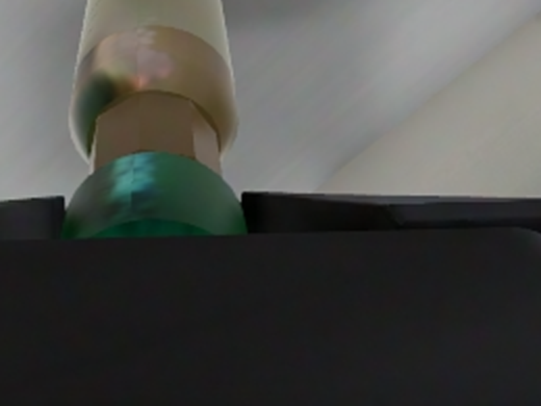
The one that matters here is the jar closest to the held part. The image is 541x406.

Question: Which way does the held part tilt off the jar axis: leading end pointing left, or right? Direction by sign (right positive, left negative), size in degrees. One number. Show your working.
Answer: Leading end at (154, 233)
10 mm back along its center line: (156, 267)
If it were straight, that would be at (155, 275)
The difference has a component of 0.3 px right
At about 6.16 px/mm, that's 0.3 / 6.16 = 0.0 mm
Its rear end leans asin(0.0 / 10) = 0° that way
So: 0

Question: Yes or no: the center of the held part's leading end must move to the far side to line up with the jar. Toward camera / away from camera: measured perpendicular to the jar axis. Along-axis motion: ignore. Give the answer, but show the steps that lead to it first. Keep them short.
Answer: Leading end at (154, 233), jar at (154, 205)
Gap along the axis ≈ 11.5 mm
Pushed straight on, it lands at (154, 190)
Its miss has a component of 15.0 px to the near side
Scale that way ≈ 4.19 px/mm
Offset = 15.0 / 4.19 = 3.6 mm
So: Yes

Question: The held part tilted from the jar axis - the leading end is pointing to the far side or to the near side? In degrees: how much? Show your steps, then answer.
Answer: Leading end at (154, 233)
10 mm back along its center line: (156, 267)
If it were straight, that would be at (155, 275)
The difference has a component of 7.8 px to the near side
At about 4.59 px/mm, that's 7.8 / 4.59 = 1.7 mm
Its rear end leans asin(1.7 / 10) = 10° that way, so its leading end points to the far side
So: Far side, 10°
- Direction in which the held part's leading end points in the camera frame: [-0.04, -0.29, 0.95]
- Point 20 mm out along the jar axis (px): (156, 285)
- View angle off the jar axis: 40°
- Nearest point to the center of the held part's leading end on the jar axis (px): (155, 248)
